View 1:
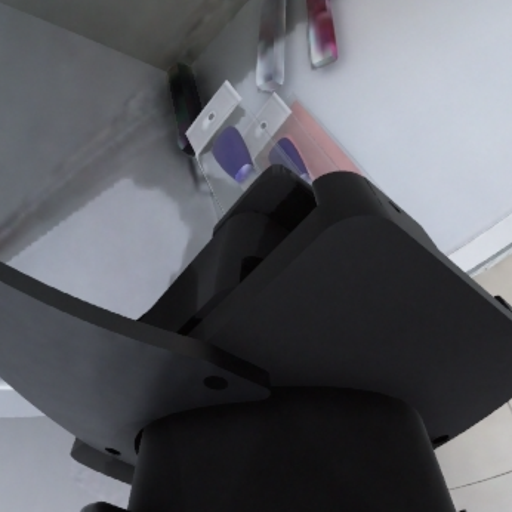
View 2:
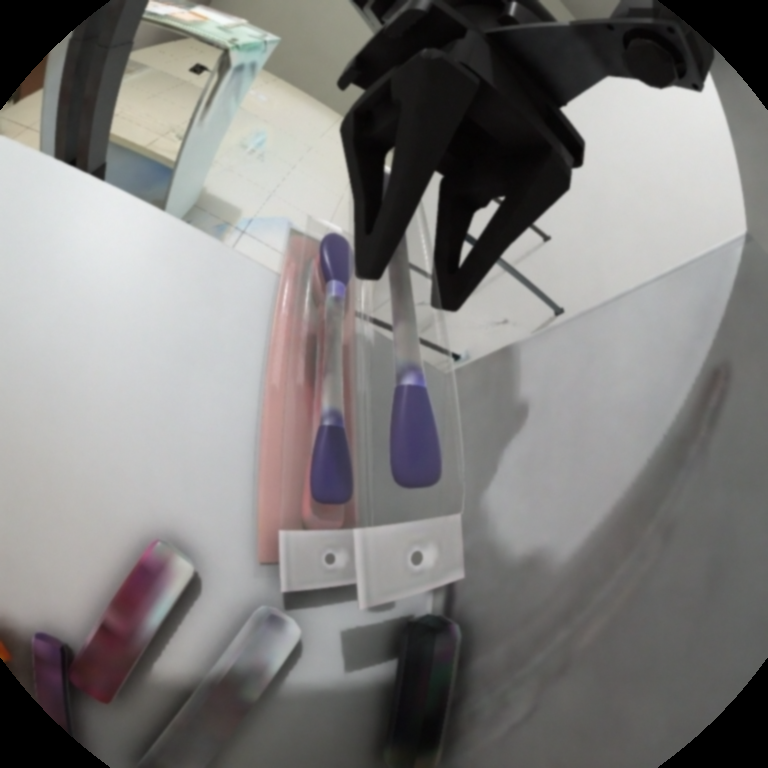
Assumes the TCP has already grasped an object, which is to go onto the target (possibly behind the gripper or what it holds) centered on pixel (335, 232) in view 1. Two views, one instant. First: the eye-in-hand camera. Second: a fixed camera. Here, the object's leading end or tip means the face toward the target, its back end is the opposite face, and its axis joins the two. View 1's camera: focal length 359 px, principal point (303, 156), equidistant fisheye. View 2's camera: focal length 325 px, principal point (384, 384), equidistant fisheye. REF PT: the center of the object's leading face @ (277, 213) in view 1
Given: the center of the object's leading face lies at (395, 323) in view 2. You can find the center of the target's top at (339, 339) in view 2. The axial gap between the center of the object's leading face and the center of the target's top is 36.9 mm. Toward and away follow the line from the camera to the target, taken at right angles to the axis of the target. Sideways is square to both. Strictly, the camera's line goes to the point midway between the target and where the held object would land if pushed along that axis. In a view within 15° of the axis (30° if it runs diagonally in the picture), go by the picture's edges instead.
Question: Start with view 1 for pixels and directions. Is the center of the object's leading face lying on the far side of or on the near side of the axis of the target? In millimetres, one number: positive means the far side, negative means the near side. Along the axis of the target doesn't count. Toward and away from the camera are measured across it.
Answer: 9.0
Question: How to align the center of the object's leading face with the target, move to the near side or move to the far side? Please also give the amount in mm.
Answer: Near side, 9.0 mm
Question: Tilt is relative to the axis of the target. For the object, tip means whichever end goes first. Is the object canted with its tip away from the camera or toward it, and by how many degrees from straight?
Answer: Tip away from the camera, 2°
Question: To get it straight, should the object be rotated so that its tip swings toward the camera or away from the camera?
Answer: Toward the camera
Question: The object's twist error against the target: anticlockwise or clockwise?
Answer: The twist error is anticlockwise.
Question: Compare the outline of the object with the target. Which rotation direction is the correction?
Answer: Clockwise
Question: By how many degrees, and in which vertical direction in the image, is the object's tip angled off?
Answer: 5° down
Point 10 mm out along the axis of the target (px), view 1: (324, 231)
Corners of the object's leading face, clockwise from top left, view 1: (228, 80), (459, 357), (365, 424), (187, 134)
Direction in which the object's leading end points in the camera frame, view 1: [0.56, 0.31, 0.77]
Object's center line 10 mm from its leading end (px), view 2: (412, 311)
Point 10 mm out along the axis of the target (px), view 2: (351, 329)
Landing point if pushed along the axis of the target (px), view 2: (342, 359)
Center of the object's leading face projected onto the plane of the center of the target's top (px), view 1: (322, 220)
